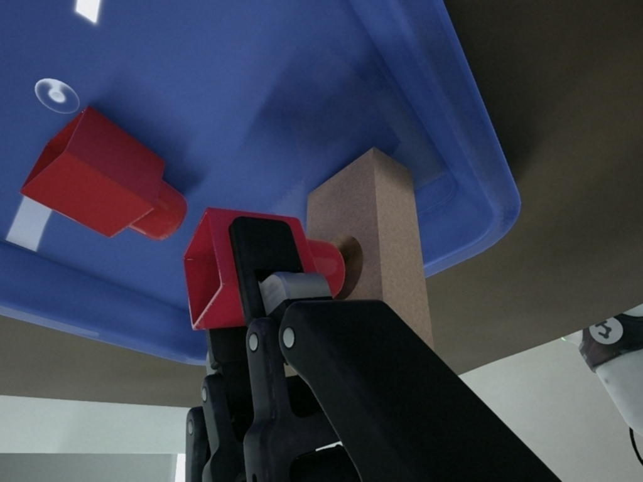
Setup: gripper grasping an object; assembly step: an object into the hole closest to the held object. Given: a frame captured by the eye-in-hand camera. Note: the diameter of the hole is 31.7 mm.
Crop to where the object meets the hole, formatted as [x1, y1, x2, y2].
[160, 170, 400, 410]
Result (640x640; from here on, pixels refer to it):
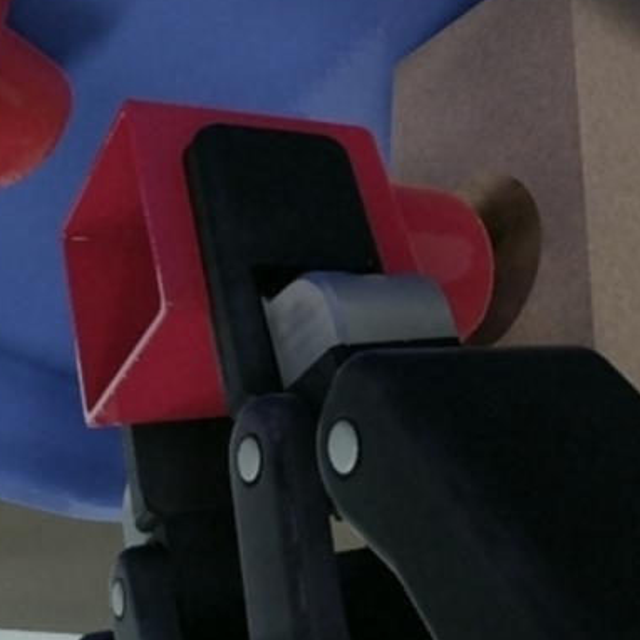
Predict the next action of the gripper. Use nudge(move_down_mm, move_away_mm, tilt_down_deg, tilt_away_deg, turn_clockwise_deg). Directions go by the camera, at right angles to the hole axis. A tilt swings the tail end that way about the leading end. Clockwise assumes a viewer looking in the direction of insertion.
nudge(-2.2, 0.8, -14, 3, 0)
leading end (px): (453, 270)
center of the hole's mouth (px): (473, 264)
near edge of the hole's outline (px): (533, 284)
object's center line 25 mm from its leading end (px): (320, 268)
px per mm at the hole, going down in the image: 6.0
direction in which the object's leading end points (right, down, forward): [0.80, 0.06, 0.60]
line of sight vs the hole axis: 52°
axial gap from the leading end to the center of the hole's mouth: 4 mm
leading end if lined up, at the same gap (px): (454, 257)
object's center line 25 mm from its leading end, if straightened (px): (326, 227)
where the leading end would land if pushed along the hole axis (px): (472, 277)
